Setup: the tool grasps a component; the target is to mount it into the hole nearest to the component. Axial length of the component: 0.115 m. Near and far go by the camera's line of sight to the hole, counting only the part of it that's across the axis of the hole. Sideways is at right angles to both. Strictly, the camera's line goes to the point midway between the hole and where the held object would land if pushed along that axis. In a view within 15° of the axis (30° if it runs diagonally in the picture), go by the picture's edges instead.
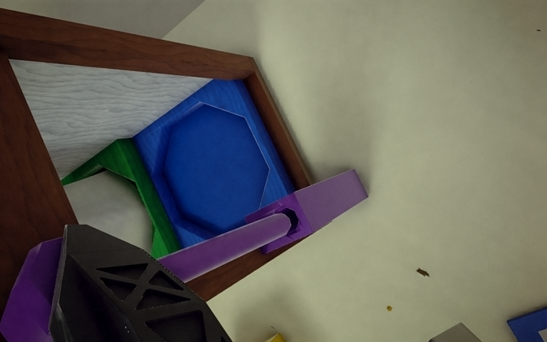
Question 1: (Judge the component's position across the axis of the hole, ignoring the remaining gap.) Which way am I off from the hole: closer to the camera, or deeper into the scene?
Closer to the camera.

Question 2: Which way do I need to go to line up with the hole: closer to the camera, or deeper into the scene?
Deeper into the scene.

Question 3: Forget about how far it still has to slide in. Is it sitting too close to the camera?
Yes

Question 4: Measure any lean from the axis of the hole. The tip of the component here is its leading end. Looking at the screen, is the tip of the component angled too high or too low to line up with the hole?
Too low

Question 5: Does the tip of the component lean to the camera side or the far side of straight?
It leans to the camera side, by 2°.

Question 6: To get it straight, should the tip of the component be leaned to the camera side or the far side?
Lean it 2° to the far side.
